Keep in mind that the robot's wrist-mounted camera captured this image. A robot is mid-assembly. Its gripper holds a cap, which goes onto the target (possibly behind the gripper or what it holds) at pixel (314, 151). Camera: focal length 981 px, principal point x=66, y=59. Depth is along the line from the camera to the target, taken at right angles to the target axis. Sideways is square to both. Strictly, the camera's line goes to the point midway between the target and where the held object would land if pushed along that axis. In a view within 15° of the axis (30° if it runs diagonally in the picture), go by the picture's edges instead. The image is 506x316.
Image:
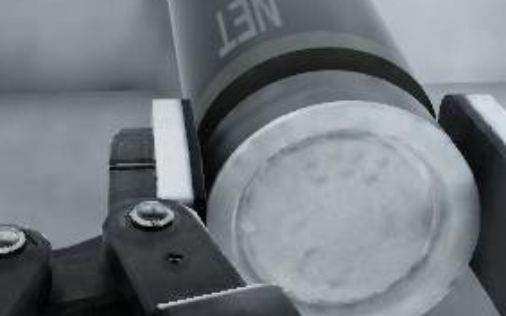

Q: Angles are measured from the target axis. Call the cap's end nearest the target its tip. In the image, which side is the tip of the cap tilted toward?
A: Left

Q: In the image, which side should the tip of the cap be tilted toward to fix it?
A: Right

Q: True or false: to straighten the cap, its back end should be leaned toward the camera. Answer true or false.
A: false

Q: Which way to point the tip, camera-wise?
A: Toward the camera.
